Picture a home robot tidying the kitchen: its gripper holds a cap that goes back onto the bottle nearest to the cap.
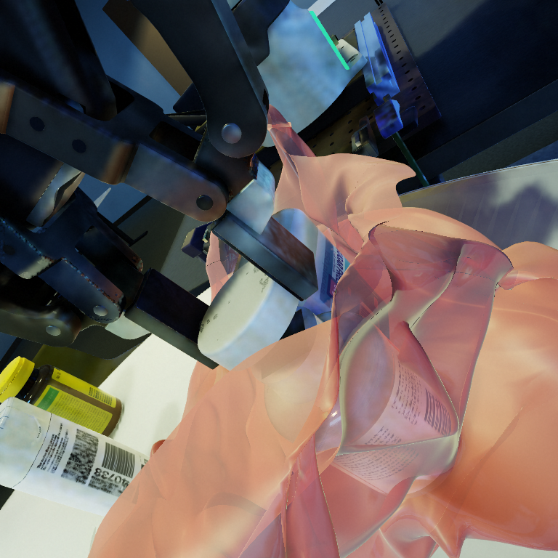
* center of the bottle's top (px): [282, 342]
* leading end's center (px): [258, 319]
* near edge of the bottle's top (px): [305, 360]
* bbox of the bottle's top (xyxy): [249, 306, 317, 383]
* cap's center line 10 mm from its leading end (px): [236, 303]
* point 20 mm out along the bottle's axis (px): [244, 313]
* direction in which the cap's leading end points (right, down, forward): [0.71, 0.57, 0.41]
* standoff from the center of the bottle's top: 14 mm
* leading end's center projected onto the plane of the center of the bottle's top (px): [284, 338]

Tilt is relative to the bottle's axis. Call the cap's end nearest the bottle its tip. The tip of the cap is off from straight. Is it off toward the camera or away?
toward

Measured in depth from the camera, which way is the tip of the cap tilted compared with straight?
Toward the camera

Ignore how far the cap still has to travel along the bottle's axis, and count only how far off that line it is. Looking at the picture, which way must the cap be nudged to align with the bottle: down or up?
Down

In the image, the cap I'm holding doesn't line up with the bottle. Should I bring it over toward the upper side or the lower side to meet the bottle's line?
lower
